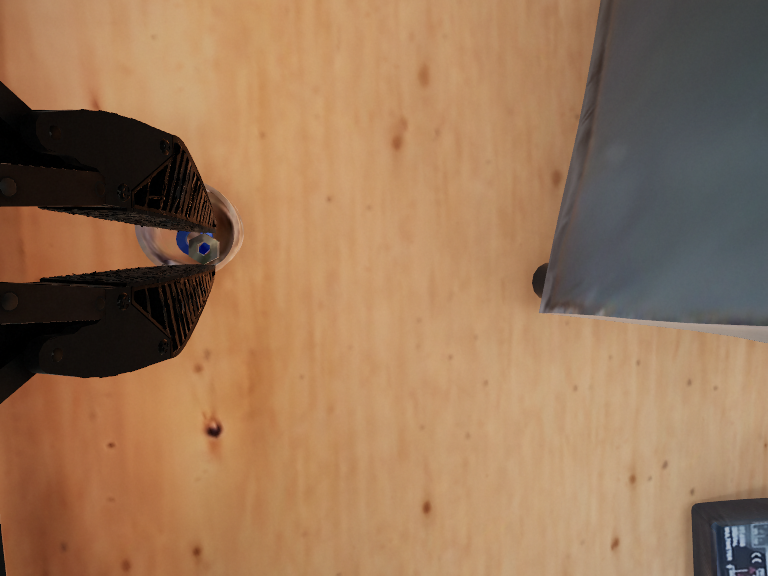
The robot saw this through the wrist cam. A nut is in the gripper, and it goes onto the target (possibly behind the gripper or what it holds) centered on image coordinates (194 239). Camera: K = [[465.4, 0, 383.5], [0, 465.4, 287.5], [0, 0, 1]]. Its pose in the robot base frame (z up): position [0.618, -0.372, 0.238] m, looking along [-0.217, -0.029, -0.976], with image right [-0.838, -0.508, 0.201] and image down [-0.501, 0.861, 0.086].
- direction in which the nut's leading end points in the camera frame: [-0.19, -0.08, 0.98]
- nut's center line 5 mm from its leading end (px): (203, 248)

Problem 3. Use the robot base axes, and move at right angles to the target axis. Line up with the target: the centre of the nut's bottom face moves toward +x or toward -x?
+x
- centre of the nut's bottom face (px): (205, 248)

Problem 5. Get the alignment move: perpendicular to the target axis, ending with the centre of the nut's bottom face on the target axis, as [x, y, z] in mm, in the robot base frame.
[9.5, 0.7, 0.0]

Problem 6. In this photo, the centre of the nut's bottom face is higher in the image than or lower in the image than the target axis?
lower
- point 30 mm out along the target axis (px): (179, 238)

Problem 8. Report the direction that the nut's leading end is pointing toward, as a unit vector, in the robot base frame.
[-0.01, 0.00, -1.00]
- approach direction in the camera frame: [-0.20, -0.09, 0.98]
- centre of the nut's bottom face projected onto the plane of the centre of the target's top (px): (213, 248)
